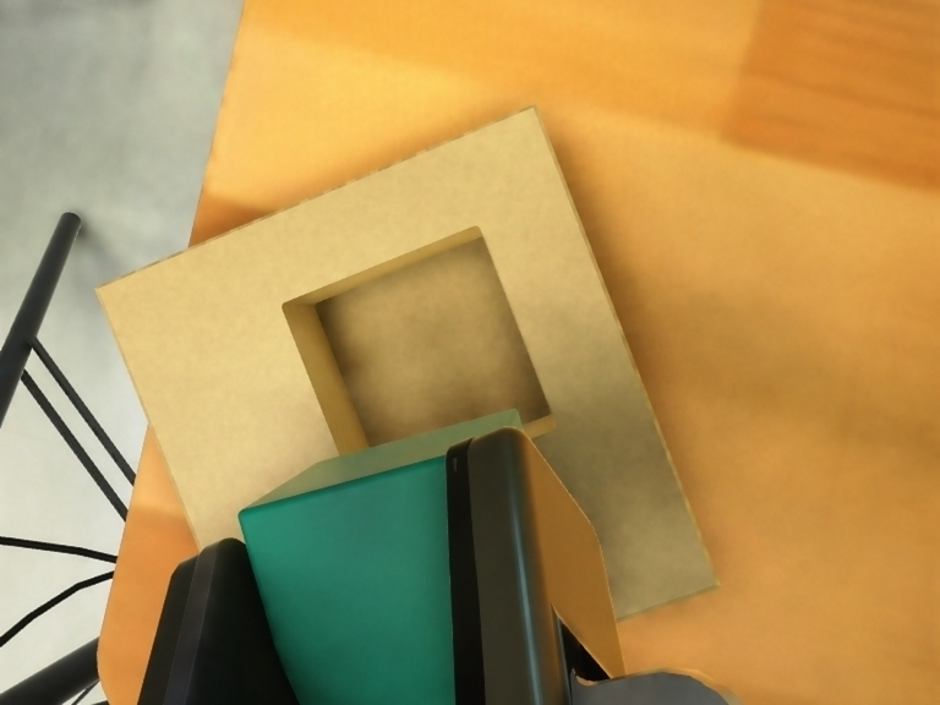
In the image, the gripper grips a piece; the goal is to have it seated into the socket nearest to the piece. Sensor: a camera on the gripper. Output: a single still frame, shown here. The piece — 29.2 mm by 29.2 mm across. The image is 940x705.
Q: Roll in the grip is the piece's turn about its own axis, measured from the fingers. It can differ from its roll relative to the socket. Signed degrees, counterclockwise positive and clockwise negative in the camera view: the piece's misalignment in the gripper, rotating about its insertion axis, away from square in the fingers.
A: -9°
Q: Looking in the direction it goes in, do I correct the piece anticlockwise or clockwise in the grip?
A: anticlockwise
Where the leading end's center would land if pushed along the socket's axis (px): [451, 520]
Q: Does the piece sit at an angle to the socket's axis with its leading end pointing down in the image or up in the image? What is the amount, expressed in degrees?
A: Down, 1 degree
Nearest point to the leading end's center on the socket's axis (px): [407, 370]
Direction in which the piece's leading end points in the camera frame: [0.10, -0.04, 0.99]
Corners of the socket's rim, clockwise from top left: [279, 304], [478, 224], [557, 428], [358, 502]
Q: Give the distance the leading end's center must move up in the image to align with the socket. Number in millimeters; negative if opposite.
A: 22.9
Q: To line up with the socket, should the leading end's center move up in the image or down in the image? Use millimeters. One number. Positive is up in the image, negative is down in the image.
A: 22.9
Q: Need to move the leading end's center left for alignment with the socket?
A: Yes
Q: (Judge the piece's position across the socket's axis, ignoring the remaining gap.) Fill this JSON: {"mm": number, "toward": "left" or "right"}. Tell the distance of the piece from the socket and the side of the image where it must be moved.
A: {"mm": 5.0, "toward": "left"}
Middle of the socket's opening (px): [417, 365]
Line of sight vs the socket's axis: 10 degrees
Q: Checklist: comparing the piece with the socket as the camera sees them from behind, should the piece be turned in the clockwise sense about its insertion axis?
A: No
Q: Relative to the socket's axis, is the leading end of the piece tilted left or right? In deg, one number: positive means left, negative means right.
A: 0
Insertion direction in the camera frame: [0.09, -0.06, 0.99]
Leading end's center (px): [444, 536]
